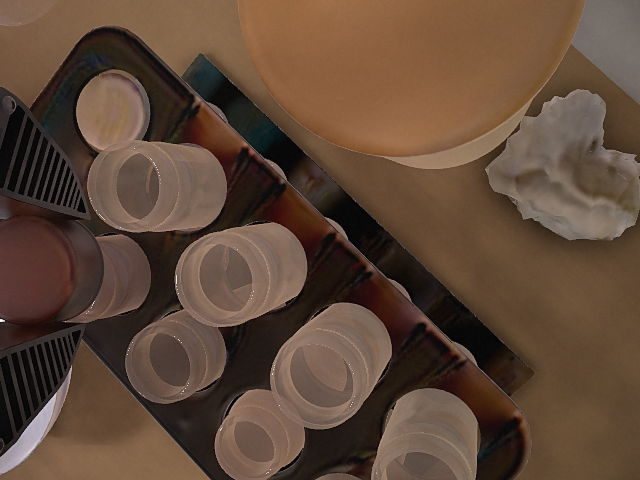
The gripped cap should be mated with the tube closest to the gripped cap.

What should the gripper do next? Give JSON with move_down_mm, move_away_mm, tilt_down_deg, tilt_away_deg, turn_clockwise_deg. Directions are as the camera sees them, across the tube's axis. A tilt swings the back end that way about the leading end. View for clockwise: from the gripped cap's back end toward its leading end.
{"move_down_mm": 5.6, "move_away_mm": 13.1, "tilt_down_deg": 4, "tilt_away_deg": 8, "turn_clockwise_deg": 0}
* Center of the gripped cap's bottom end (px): (54, 268)
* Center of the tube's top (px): (65, 285)
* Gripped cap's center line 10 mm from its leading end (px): (34, 269)
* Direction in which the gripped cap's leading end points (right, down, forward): [0.12, 0.02, 0.99]
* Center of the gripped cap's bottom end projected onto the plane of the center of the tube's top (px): (96, 261)
